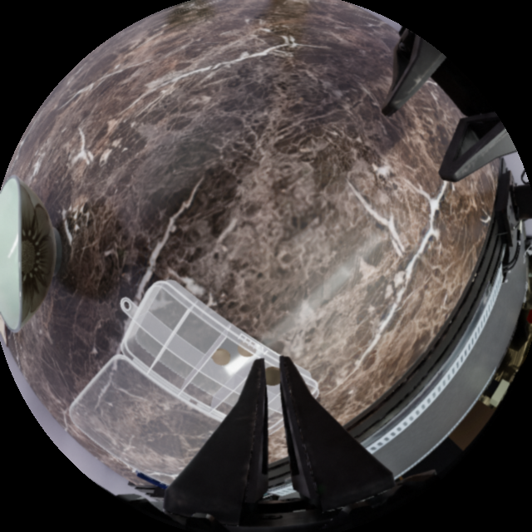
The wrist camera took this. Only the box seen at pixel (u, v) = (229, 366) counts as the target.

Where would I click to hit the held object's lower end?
[272, 373]
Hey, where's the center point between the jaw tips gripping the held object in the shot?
[271, 365]
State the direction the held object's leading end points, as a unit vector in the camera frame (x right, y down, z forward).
[-0.01, -0.05, 1.00]
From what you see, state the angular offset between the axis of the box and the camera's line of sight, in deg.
35.4°
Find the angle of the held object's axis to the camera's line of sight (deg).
35.6°
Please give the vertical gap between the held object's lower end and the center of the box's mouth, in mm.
3.4 mm
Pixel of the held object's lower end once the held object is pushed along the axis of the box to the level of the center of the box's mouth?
[271, 370]
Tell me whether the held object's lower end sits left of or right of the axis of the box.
right
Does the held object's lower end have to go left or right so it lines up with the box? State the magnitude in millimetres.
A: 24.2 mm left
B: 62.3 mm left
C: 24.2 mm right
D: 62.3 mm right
A
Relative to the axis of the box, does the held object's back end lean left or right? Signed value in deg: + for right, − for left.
-3.9
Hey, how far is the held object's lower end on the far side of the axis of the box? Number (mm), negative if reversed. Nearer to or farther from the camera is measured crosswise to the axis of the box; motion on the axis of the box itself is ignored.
2.6
